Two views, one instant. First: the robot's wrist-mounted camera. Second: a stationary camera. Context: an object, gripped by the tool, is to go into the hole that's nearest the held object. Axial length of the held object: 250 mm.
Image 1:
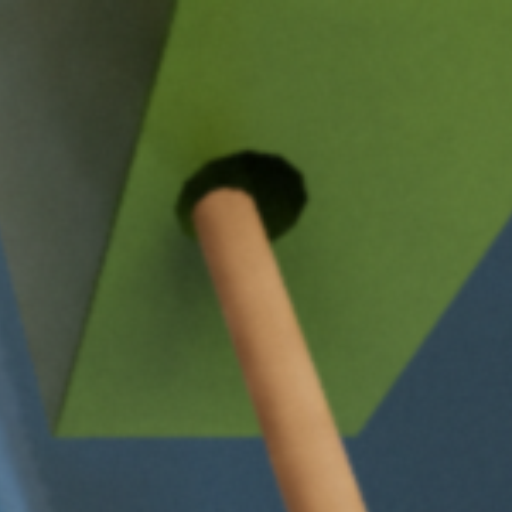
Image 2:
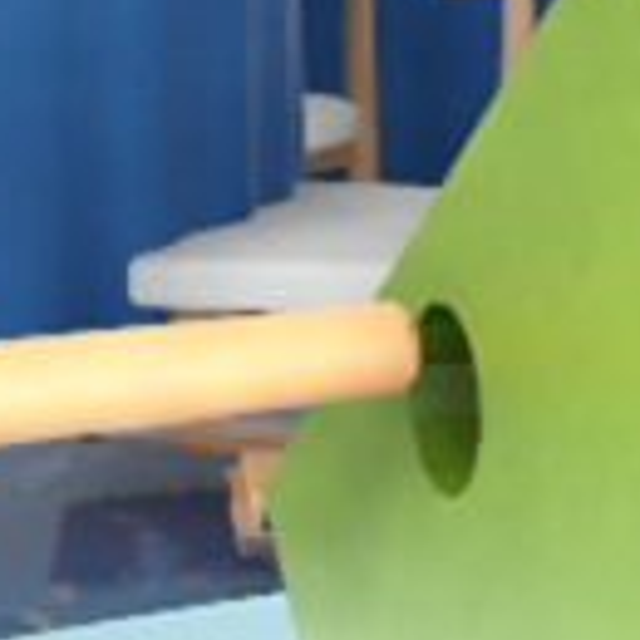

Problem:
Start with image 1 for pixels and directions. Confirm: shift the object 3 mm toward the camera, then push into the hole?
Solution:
Not yet. That move goes the wrong way. Shift the object 3 mm away from the camera. Then push it straight in.
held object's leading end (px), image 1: (221, 205)
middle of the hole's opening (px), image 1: (242, 204)
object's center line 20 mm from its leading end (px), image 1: (294, 419)
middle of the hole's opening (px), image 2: (443, 400)
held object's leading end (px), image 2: (408, 345)
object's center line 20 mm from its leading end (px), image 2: (65, 385)
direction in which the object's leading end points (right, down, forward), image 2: [0.95, -0.13, 0.29]
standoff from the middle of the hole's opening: 2 mm
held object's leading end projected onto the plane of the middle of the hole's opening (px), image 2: (440, 342)
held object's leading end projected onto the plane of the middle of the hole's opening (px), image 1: (215, 186)
